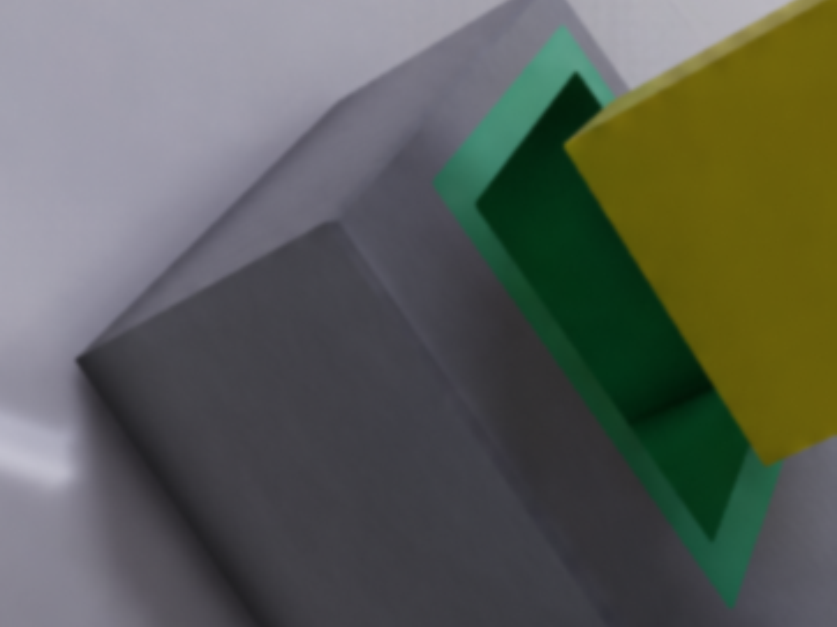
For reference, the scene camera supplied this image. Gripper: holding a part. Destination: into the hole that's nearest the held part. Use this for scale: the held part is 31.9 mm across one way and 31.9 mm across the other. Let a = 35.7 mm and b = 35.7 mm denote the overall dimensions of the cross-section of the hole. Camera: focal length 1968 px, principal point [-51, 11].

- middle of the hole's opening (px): [638, 287]
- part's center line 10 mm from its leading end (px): [778, 218]
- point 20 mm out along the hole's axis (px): [832, 197]
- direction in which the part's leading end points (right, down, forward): [-0.75, 0.51, 0.41]
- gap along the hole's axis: 3.7 mm
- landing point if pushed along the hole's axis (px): [646, 284]
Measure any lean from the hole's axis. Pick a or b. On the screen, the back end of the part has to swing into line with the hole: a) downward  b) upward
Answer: a
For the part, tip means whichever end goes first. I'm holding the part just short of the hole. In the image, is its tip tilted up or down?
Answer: Down
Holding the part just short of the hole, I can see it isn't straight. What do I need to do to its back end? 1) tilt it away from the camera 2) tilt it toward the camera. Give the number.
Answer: 2
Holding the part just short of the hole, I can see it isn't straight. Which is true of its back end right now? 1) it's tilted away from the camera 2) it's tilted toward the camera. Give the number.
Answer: 1
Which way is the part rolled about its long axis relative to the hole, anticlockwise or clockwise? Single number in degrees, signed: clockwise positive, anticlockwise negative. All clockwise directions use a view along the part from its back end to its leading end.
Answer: 8
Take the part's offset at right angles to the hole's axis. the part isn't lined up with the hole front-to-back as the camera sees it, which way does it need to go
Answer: forward, toward the camera
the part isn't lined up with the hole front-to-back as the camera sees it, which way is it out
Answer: back, away from the camera
